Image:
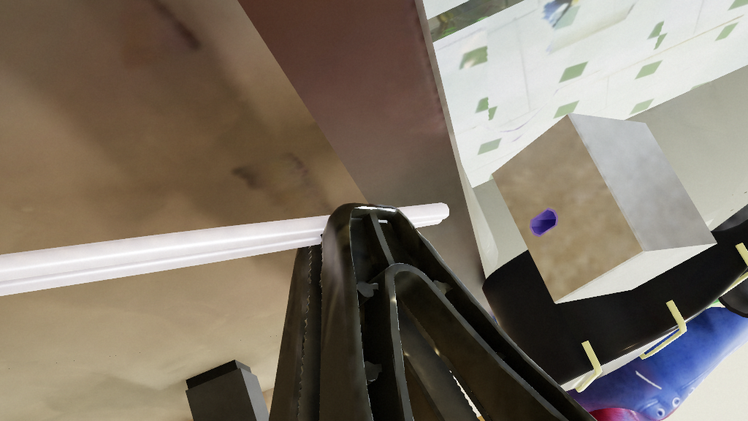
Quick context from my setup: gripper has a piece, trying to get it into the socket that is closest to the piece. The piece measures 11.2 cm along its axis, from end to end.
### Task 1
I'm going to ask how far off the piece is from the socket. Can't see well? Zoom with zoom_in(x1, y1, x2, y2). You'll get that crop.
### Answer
zoom_in(360, 90, 590, 320)
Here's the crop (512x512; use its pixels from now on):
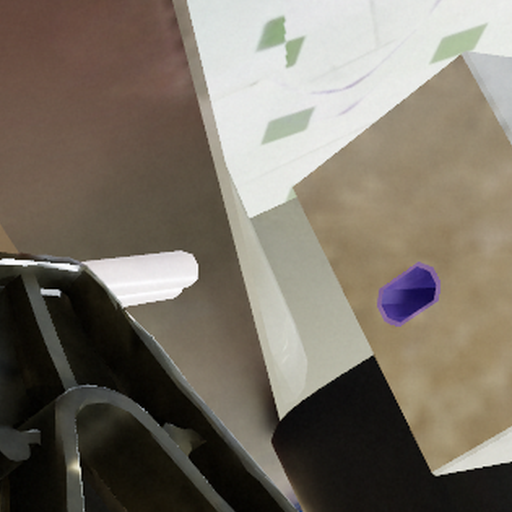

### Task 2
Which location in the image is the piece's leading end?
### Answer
[177, 274]

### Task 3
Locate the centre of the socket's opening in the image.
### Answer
[408, 294]

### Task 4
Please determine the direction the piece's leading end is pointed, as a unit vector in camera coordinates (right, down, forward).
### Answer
[0.70, -0.09, 0.71]

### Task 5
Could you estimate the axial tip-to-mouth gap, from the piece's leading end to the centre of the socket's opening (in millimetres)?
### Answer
37 mm

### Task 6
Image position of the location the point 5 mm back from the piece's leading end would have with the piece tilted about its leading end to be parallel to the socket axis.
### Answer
[138, 275]

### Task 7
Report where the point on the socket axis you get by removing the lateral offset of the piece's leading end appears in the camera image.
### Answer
[165, 306]

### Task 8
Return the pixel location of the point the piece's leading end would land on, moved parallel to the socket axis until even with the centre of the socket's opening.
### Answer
[420, 267]

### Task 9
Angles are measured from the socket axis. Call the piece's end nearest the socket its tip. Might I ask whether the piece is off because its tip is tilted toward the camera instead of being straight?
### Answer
No

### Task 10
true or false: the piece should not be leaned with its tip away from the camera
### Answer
true

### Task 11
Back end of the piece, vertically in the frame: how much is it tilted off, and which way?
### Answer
4.1°, down

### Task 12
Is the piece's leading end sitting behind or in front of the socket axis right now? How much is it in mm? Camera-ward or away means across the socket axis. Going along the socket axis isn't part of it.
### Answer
In front, 2 mm

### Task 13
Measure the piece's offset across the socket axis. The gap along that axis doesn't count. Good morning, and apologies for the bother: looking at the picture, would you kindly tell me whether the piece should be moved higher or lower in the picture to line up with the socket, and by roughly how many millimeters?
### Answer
Lower, by 3 mm

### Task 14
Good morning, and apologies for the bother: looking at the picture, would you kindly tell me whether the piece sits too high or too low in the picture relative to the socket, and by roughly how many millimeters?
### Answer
Too high, by 3 mm
